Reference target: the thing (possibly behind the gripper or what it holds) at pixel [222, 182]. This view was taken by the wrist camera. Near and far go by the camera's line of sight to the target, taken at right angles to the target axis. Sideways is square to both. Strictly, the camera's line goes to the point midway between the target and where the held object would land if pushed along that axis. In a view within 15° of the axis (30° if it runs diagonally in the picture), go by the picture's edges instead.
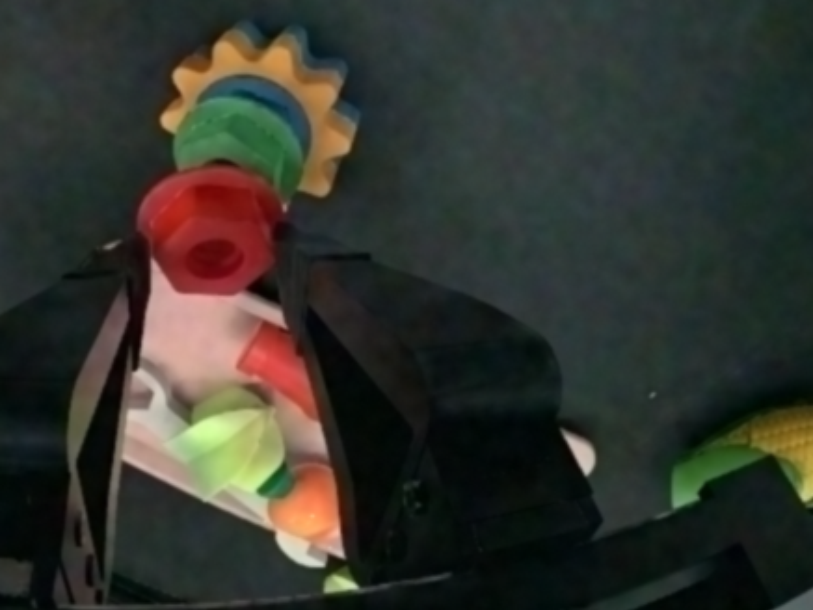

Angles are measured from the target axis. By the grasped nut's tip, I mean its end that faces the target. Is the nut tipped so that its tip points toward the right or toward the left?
Its tip points toward the left.
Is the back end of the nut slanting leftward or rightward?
It slants rightward.
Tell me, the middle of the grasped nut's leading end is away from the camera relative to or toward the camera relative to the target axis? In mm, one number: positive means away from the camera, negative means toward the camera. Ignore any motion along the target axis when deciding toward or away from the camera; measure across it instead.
4
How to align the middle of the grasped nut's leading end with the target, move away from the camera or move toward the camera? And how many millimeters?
4 mm toward
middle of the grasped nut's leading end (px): (210,221)
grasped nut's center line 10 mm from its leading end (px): (213,251)
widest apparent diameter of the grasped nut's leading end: 147 px
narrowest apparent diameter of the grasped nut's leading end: 107 px
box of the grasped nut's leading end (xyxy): [137, 163, 283, 270]
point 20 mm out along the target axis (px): (194,229)
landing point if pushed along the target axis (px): (223,198)
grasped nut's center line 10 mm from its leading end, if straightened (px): (195,246)
